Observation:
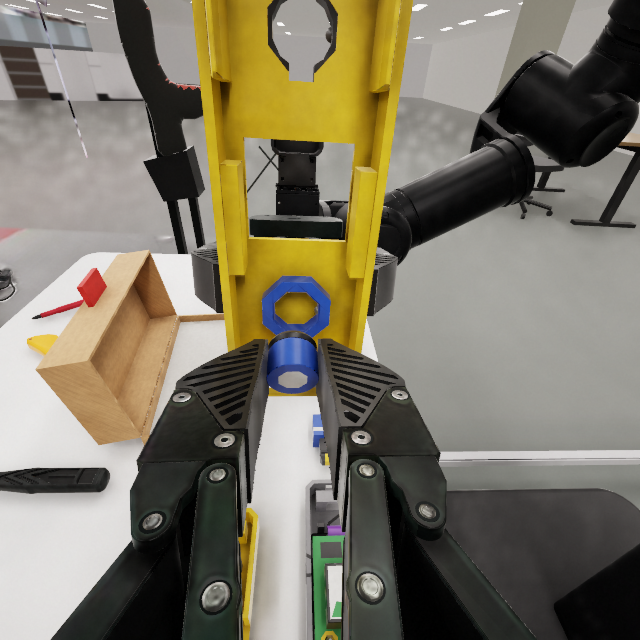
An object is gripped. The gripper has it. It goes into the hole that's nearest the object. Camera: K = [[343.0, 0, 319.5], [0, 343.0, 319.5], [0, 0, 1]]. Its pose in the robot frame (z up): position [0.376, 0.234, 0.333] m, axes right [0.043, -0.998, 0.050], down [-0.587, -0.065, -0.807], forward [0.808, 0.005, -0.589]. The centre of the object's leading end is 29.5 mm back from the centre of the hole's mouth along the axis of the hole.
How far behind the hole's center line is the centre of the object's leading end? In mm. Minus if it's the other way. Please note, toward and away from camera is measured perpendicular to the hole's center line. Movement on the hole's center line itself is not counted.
-0.6
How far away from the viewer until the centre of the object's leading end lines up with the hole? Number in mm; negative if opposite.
0.6
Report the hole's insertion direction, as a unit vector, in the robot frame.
[0.99, 0.11, -0.09]
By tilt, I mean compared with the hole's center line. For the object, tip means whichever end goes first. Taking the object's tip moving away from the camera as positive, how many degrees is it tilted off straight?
-15°
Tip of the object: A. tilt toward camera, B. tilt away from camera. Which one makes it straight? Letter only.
B
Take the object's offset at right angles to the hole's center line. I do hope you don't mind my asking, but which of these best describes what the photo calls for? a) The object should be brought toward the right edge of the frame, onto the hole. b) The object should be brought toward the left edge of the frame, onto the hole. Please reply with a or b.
a
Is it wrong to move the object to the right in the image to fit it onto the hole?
No
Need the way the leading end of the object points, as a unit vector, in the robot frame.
[0.98, 0.11, 0.17]
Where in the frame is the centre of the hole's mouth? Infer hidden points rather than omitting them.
(296, 313)
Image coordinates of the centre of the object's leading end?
(292, 344)
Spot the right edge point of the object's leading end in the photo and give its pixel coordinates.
(315, 343)
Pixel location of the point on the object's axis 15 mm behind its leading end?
(292, 371)
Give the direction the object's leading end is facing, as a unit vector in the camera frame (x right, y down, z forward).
[-0.06, -0.72, 0.69]
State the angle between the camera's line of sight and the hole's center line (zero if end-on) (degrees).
30 degrees
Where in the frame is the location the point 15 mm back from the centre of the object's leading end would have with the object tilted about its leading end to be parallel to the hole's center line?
(292, 364)
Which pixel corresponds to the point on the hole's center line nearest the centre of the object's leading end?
(296, 345)
